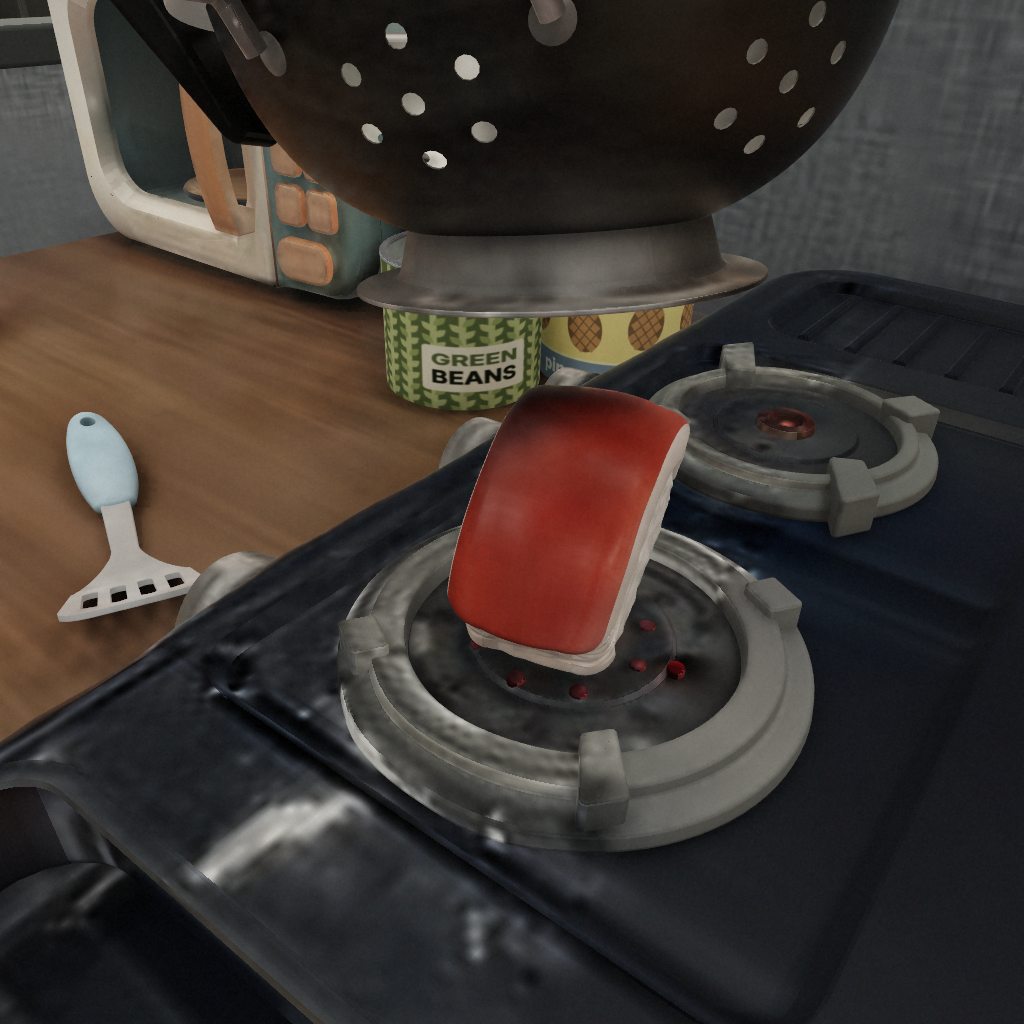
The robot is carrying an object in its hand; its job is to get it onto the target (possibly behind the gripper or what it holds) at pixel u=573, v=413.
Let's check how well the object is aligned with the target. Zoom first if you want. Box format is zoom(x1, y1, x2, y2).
zoom(270, 0, 880, 610)
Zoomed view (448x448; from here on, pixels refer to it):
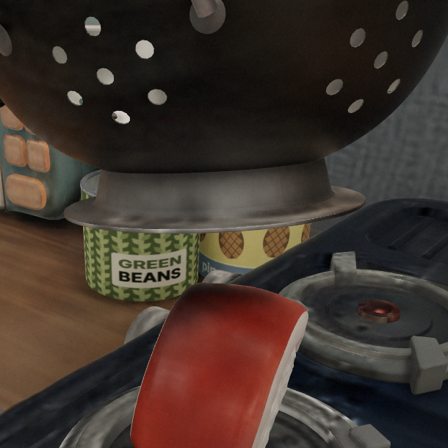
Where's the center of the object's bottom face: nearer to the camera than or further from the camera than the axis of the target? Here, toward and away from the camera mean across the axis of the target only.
Further
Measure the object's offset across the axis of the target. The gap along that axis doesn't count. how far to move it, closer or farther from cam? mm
closer, 2.4 mm
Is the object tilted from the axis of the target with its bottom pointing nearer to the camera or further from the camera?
Nearer
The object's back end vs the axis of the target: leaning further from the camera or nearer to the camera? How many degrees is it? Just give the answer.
10° further
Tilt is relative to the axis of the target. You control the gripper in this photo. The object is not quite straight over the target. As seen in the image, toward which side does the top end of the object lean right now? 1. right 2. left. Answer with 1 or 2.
2
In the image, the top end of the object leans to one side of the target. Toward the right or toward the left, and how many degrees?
Toward the left, 5°
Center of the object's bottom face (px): [212, 206]
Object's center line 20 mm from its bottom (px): [209, 100]
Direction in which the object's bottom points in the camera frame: [0.06, 0.92, 0.38]
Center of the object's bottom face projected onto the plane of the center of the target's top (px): [208, 297]
